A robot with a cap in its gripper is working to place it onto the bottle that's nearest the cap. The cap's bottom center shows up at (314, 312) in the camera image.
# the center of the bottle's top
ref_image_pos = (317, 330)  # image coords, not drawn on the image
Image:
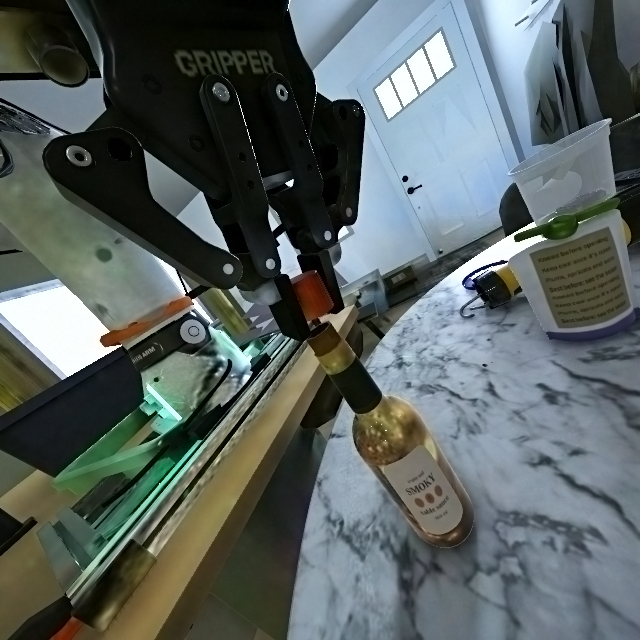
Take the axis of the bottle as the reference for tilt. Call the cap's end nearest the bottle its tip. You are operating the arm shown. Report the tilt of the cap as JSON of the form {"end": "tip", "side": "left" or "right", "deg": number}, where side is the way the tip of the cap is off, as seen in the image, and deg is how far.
{"end": "tip", "side": "left", "deg": 9}
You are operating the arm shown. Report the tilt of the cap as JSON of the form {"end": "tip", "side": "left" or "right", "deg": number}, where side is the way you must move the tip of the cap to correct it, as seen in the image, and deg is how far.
{"end": "tip", "side": "right", "deg": 9}
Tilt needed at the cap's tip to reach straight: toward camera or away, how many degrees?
Toward, 5°
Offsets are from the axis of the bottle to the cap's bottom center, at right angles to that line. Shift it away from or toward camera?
Away
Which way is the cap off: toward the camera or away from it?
Toward the camera, 4.0 mm.
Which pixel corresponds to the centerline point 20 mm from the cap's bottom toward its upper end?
(300, 280)
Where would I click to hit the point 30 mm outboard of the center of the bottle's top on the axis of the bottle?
(288, 288)
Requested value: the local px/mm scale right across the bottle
1.7
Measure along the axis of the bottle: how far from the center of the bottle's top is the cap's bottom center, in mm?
11.0 mm
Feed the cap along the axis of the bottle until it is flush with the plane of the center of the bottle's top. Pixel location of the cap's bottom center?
(324, 327)
